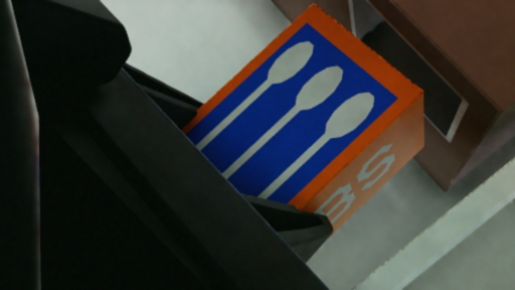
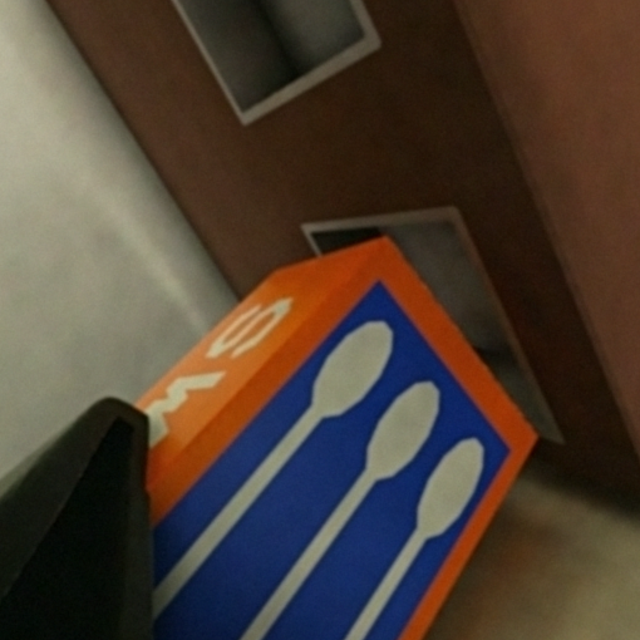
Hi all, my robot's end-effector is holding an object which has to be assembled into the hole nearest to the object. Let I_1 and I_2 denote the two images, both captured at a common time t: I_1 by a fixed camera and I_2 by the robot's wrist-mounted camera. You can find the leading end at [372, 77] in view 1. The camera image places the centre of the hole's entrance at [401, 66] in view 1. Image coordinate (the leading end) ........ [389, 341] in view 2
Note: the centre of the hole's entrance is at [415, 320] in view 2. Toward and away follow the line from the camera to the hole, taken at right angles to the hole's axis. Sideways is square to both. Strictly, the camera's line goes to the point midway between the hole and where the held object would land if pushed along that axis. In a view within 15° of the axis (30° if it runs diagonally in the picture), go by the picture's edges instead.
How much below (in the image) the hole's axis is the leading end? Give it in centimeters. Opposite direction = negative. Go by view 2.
-0.05
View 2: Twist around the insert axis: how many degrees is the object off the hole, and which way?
9°, counterclockwise
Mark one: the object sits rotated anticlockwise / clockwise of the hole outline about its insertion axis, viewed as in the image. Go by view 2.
anticlockwise
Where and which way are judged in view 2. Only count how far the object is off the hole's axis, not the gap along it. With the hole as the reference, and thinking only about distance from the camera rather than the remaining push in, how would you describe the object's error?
Closer to the camera than the target
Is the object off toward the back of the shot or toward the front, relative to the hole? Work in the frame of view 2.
Toward the front
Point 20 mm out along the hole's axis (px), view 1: [341, 115]
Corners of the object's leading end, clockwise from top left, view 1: [313, 1], [424, 91], [425, 145], [332, 67]
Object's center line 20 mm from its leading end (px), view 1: [315, 130]
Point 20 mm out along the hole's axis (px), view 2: [335, 397]
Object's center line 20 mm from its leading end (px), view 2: [309, 437]
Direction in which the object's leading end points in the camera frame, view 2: [0.65, -0.63, 0.42]
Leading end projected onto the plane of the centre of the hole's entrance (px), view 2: [419, 311]
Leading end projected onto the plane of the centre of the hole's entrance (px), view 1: [396, 57]
